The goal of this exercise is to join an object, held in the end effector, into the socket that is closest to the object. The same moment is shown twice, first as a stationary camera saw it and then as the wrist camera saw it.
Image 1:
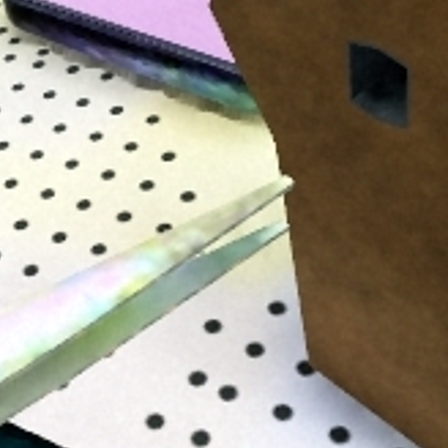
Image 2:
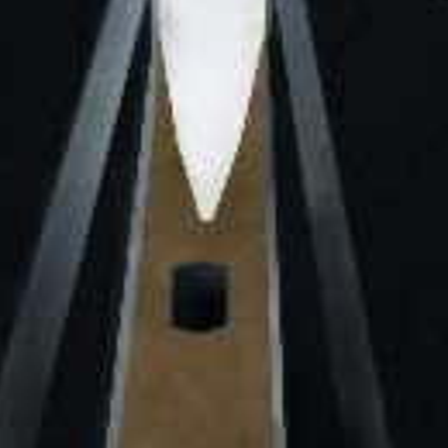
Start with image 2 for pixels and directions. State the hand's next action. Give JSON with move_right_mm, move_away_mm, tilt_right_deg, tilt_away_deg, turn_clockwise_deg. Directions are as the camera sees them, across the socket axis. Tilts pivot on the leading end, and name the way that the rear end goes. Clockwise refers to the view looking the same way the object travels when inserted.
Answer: {"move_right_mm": -0.4, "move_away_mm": -7.6, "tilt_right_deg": 0, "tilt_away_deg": 9, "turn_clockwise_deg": -2}
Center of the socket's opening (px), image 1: [377, 84]
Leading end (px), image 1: [287, 203]
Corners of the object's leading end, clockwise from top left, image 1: [284, 173], [295, 180], [290, 231], [279, 224]
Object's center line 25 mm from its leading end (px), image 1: [85, 316]
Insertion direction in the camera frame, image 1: [0.80, -0.51, 0.32]
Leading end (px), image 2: [207, 191]
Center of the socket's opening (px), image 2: [199, 296]
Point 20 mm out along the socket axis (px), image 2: [202, 228]
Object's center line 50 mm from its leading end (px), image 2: [212, 51]
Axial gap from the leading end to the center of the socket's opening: 12.2 mm
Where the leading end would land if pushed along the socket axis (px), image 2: [205, 233]
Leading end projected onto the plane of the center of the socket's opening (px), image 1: [372, 141]
